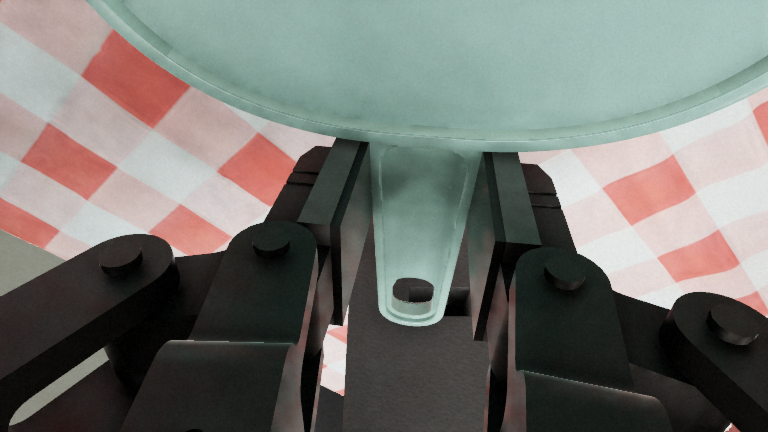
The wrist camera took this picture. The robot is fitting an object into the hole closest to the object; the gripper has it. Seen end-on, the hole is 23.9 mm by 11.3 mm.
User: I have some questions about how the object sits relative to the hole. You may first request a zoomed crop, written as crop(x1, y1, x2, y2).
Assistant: crop(250, 130, 520, 400)
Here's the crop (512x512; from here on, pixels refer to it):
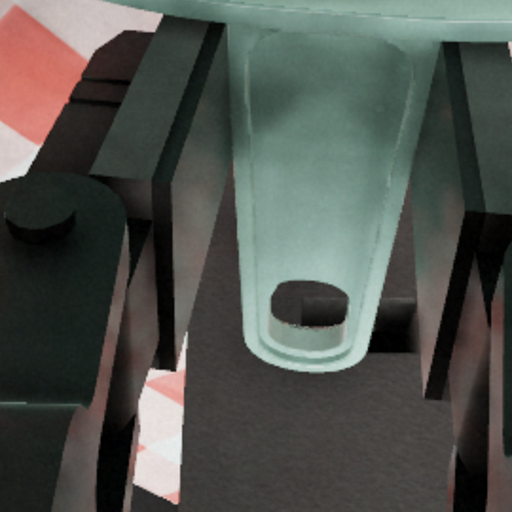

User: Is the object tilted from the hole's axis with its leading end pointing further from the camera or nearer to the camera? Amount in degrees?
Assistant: nearer, 12 degrees

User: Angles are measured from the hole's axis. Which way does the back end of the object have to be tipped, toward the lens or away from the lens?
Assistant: Toward the lens

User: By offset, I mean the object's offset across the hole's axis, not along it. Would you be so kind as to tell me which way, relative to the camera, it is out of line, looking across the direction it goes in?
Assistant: Toward the camera

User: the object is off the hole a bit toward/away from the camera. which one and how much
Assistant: toward, 14.5 mm

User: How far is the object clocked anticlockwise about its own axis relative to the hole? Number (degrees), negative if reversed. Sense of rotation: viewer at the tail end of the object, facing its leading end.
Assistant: -6

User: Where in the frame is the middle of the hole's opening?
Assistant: (361, 324)

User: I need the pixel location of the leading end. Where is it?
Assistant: (304, 352)

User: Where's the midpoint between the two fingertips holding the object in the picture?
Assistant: (325, 108)

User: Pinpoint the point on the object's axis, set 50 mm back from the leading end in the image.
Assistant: (321, 167)

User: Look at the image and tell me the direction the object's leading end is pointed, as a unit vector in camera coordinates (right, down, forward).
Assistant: [0.00, 0.63, 0.77]

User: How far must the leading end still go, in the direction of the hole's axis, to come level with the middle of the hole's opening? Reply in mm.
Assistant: 22.4 mm

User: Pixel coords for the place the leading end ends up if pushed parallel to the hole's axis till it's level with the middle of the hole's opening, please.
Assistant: (300, 384)

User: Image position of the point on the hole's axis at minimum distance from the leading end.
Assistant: (372, 286)

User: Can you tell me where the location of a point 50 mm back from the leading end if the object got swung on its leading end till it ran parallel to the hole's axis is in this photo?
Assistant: (319, 239)
